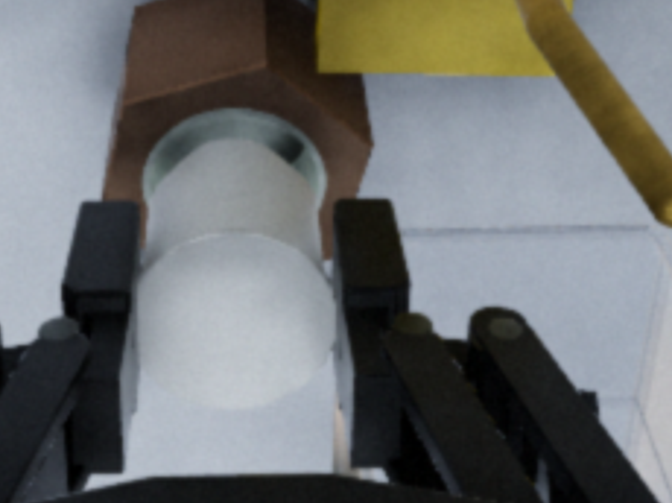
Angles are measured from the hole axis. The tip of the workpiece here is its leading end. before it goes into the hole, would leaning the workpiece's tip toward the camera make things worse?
no
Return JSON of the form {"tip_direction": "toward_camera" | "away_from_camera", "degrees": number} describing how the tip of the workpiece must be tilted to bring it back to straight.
{"tip_direction": "toward_camera", "degrees": 7}
